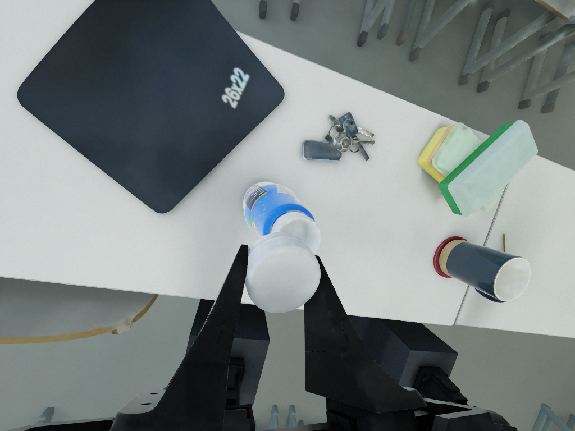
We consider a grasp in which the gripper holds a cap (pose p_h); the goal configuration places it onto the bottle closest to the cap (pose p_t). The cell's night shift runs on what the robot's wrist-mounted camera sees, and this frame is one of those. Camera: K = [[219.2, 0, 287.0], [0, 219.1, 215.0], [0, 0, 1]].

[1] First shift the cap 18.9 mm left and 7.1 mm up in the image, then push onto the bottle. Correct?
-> Not yet. That move goes the wrong way. Swing the cap's tail end 3 degrees left and 6 degrees up in the image, pivoting on its leading end. Move the cap 18.9 mm right and 7.1 mm up in the image. Then slide it straight on.
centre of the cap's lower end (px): [277, 263]
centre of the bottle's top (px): [299, 240]
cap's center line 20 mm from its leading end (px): [286, 282]
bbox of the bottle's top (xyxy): [276, 217, 320, 262]
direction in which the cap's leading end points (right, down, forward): [-0.27, -0.29, 0.92]
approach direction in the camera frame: [-0.21, -0.18, 0.96]
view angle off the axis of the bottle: 23 degrees
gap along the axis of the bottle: 19.9 mm
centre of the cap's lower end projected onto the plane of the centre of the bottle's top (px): [272, 251]
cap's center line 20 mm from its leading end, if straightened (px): [283, 278]
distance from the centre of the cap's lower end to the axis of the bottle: 20.2 mm
